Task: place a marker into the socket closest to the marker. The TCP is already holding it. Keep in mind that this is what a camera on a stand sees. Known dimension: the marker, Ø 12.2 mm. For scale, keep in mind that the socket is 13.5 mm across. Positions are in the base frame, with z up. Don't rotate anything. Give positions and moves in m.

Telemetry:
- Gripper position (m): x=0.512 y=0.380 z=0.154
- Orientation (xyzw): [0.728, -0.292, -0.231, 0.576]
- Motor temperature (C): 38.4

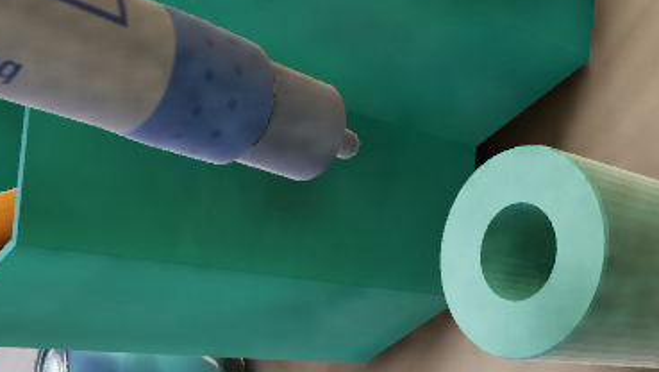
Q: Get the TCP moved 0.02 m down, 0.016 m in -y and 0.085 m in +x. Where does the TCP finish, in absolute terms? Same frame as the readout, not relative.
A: x=0.597 y=0.364 z=0.134
